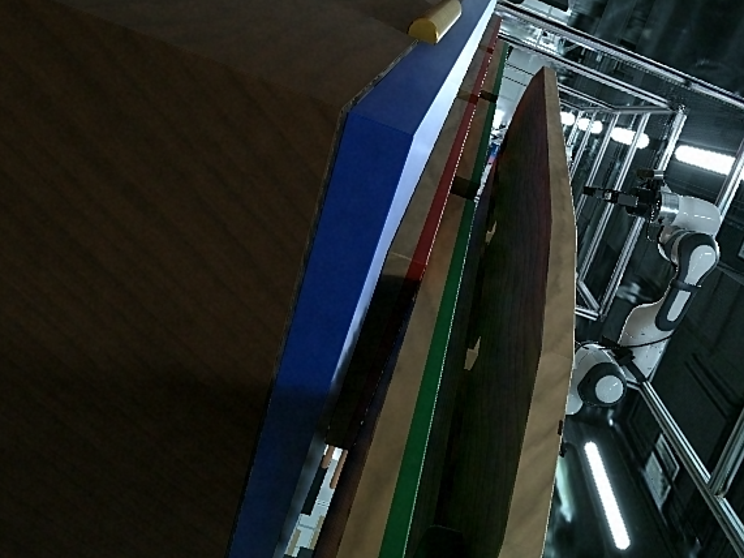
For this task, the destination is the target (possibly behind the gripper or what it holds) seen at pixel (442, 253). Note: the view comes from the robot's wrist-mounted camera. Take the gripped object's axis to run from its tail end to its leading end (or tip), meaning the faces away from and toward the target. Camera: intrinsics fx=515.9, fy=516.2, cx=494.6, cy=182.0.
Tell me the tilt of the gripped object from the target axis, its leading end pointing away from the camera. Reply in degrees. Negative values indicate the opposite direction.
0

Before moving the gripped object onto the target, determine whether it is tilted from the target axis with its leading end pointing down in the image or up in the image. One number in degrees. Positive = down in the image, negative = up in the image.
-1

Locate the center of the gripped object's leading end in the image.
[482, 271]

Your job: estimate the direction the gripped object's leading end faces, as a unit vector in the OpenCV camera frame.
[-0.93, -0.36, -0.10]

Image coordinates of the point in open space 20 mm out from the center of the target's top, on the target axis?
[491, 270]

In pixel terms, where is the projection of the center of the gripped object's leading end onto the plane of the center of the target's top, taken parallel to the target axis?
[440, 256]
